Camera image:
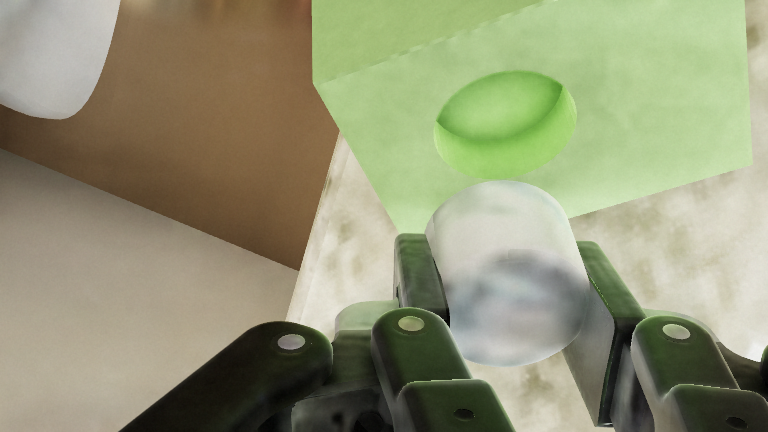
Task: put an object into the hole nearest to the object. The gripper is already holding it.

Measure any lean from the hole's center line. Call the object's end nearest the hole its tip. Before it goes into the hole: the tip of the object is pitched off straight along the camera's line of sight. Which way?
Away from the lens
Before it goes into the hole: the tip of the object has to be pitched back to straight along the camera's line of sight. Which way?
Toward the lens
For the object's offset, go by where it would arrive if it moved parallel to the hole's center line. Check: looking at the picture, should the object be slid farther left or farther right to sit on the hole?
Farther right
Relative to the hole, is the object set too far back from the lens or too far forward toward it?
Too far back from the lens, 4.5 mm.
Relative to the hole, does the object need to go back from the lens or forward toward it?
Forward toward the lens, 4.5 mm.
